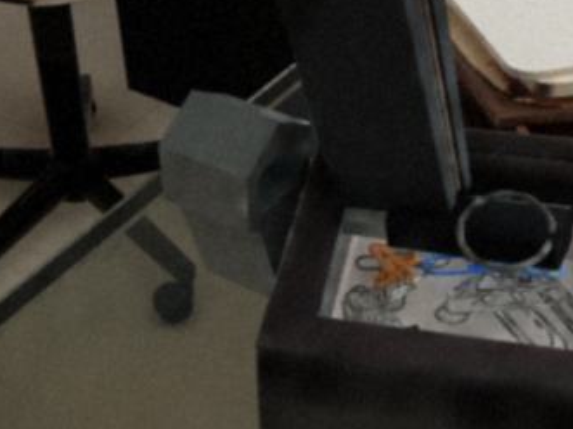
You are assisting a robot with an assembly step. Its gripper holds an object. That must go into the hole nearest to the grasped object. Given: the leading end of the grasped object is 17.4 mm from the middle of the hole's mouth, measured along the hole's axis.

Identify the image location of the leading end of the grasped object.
(351, 211)
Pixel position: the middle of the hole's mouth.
(280, 177)
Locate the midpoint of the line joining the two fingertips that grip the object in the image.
(404, 194)
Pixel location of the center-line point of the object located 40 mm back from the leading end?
(530, 234)
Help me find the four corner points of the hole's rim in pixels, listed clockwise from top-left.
(258, 174), (300, 138), (300, 180), (260, 217)
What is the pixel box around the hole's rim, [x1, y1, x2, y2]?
[258, 138, 300, 217]
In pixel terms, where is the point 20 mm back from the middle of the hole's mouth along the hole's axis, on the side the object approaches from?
(357, 206)
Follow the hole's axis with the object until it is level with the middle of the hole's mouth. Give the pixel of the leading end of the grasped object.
(285, 186)
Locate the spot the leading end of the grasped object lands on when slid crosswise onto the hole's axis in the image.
(346, 202)
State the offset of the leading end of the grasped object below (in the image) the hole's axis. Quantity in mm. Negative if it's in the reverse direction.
1.4
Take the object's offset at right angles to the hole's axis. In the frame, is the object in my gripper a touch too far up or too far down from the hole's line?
down
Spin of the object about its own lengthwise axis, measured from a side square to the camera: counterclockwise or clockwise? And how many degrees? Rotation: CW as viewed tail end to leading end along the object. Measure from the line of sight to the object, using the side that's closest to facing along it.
Counterclockwise, 35.7°
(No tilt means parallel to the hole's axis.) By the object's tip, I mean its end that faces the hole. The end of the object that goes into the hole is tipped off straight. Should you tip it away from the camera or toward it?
toward
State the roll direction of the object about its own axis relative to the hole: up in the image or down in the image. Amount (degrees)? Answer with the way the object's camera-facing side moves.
Up, 0.2°
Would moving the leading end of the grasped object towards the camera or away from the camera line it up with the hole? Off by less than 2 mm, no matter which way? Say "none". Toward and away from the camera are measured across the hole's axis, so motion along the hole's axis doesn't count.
Towards
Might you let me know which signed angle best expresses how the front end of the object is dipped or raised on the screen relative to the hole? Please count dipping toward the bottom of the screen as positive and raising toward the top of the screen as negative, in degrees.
+12.3°
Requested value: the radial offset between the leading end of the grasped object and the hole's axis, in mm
4.4 mm
